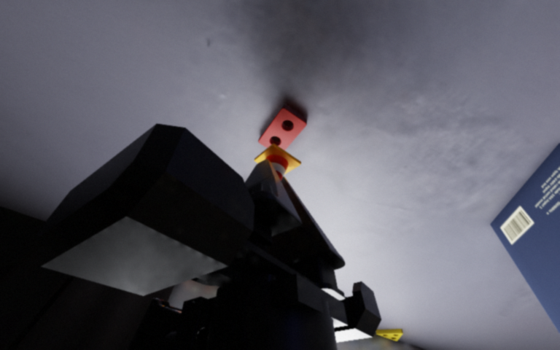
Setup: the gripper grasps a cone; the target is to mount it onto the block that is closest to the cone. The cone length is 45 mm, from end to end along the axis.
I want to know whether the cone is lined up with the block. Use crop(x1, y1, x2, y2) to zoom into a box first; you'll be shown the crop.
crop(230, 80, 350, 200)
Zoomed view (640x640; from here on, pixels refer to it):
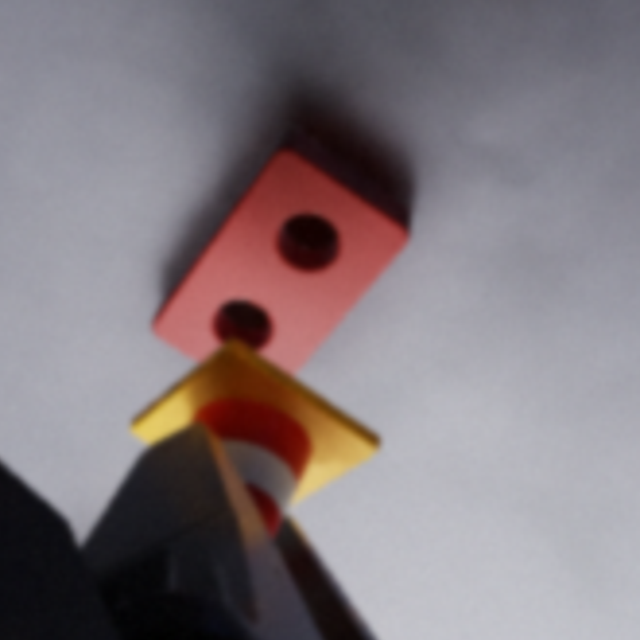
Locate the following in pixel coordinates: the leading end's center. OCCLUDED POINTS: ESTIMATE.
(254, 427)
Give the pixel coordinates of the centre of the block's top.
(274, 285)
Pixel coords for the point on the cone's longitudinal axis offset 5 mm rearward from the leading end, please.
(247, 453)
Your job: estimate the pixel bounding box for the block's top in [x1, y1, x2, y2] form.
[147, 142, 415, 408]
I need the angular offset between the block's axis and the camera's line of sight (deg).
32 degrees
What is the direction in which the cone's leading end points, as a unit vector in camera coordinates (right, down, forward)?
[0.21, -0.80, 0.57]
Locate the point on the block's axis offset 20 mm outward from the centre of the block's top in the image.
(254, 353)
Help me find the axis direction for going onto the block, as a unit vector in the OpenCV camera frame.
[0.16, -0.65, 0.75]
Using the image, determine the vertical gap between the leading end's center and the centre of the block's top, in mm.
29 mm
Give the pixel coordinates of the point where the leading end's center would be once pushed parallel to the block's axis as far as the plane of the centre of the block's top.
(283, 322)
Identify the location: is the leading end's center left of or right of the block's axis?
Right
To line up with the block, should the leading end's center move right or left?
Left
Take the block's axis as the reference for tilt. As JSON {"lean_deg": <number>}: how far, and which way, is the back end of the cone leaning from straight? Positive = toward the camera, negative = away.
{"lean_deg": -14}
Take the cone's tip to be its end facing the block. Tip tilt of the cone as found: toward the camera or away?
As found, the tip is tilted 14° toward the camera.
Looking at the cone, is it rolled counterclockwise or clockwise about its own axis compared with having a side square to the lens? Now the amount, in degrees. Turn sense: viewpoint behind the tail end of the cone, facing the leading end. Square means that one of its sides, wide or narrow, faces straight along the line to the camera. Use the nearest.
Clockwise, 26 degrees
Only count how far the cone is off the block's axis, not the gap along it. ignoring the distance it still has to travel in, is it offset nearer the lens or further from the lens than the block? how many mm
further from the lens, 6 mm
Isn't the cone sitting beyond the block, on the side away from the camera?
Yes
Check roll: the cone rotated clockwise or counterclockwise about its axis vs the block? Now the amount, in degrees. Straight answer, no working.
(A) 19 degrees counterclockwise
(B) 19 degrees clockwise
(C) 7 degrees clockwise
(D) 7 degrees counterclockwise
C
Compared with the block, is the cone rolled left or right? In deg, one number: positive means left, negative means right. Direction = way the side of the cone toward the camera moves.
-7
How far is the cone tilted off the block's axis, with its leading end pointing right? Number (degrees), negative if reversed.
0
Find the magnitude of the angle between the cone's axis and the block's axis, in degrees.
14 degrees
